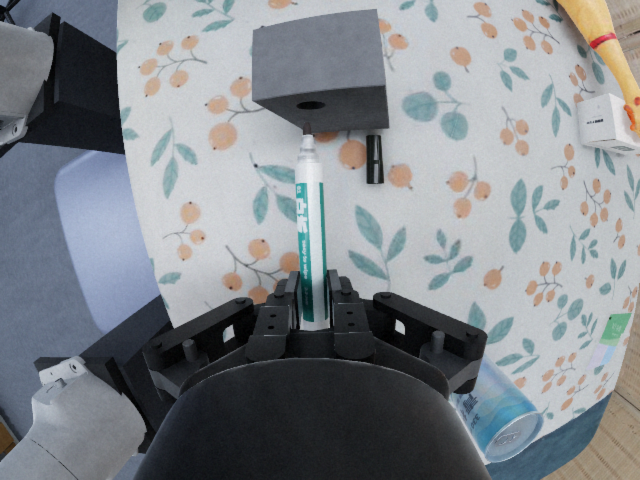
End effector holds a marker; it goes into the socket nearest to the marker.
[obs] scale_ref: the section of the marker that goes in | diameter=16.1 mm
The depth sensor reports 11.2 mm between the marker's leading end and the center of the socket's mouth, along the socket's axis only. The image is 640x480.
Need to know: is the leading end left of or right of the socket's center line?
Left

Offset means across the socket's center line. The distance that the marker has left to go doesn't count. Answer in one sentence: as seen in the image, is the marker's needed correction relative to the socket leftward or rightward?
Its needed correction is rightward.

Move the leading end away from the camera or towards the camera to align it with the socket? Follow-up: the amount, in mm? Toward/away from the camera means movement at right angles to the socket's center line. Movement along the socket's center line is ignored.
Away, 3 mm

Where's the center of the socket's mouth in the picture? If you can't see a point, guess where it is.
[310, 105]

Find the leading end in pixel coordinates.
[306, 122]

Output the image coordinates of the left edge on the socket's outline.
[296, 106]

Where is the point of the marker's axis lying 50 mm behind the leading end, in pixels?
[310, 205]

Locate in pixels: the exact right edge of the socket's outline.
[325, 105]

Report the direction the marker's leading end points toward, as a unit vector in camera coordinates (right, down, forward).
[-0.04, -0.99, -0.13]

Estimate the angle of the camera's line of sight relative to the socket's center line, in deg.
73°

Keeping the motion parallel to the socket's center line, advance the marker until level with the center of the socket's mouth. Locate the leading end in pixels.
[306, 104]

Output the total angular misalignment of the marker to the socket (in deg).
2°
